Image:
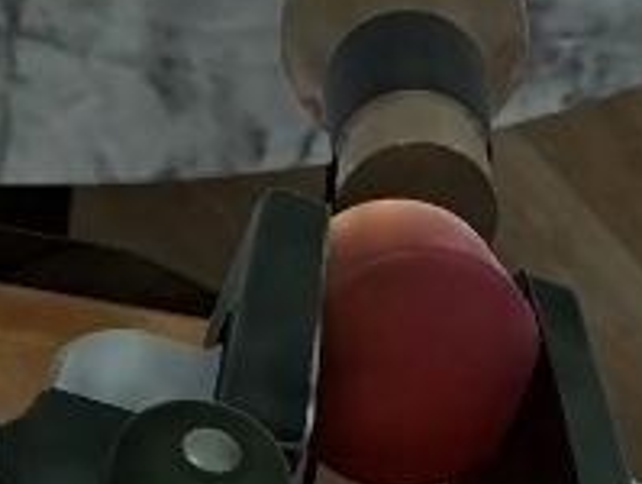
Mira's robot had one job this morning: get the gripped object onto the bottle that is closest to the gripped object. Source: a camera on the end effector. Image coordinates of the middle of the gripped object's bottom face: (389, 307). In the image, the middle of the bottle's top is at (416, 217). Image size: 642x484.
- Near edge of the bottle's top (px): (413, 140)
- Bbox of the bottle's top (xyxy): [334, 140, 498, 289]
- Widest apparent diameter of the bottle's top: 165 px
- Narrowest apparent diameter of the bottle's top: 147 px
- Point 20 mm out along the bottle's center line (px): (422, 296)
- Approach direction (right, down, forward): [0.00, -0.44, 0.90]
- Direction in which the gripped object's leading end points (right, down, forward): [-0.12, -0.26, 0.96]
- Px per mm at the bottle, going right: 7.8
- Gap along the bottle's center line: 22.4 mm
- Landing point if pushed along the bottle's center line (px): (387, 217)
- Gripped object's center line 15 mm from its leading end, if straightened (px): (391, 387)
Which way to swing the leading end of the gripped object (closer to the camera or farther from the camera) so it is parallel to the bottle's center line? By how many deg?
Closer, 10°
